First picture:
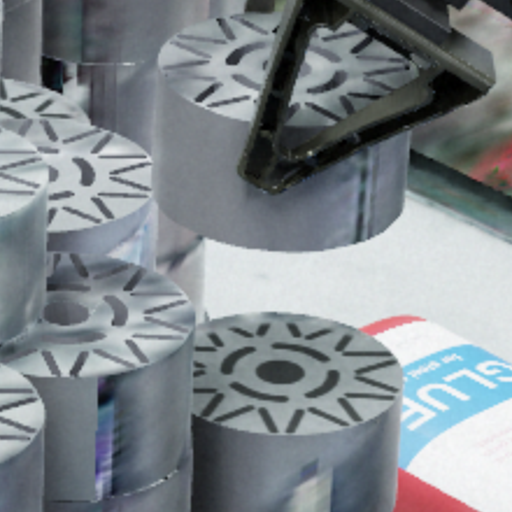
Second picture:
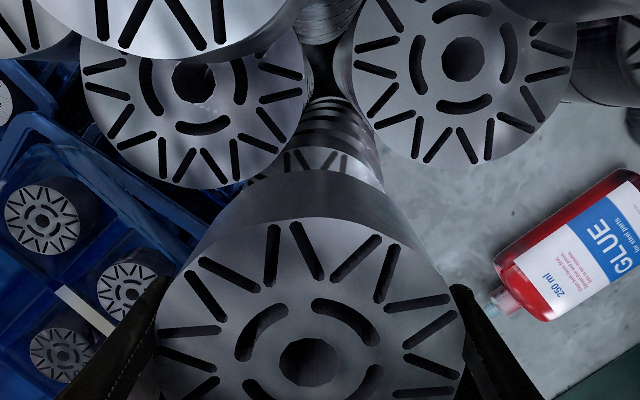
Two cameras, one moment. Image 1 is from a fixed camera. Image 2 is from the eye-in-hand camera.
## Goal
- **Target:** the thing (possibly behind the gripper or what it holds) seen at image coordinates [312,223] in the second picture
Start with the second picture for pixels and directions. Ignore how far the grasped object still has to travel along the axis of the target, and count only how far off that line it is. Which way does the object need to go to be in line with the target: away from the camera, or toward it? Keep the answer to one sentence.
It needs to go away from the camera.
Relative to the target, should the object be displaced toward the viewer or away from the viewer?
Away from the viewer
